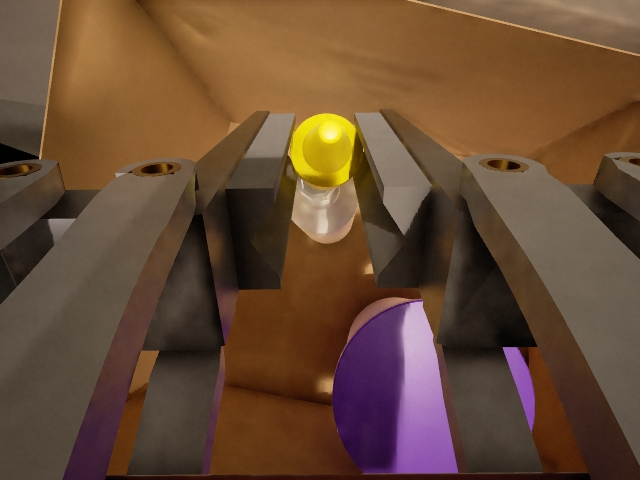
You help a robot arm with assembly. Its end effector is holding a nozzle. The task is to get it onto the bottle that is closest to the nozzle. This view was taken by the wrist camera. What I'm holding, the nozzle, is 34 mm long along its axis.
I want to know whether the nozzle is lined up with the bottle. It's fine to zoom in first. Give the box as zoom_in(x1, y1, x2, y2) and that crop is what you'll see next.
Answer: zoom_in(230, 60, 420, 250)
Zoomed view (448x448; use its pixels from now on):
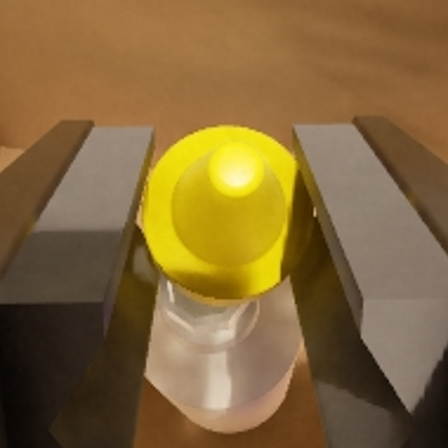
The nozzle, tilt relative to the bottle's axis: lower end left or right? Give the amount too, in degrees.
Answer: Left, 4 deg
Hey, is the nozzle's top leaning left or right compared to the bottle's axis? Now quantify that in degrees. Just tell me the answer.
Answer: Right, 4 deg
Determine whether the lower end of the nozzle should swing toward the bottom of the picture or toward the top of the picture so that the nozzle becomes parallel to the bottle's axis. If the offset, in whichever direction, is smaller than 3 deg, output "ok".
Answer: Down
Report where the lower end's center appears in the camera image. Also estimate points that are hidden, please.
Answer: (225, 228)
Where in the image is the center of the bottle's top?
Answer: (203, 280)
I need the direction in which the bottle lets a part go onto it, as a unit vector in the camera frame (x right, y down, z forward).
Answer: [0.06, 0.06, 1.00]
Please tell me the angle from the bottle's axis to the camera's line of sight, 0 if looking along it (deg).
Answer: 13 deg
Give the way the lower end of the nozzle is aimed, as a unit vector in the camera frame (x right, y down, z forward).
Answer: [-0.02, -0.05, 1.00]
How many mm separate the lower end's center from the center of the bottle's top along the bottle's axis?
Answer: Hard to tell when looking along the axis: about 26 to 42 mm. A side view would help.
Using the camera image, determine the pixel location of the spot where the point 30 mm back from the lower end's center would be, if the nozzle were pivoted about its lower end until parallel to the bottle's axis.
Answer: (211, 140)
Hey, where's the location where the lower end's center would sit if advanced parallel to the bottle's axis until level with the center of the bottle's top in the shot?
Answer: (233, 282)
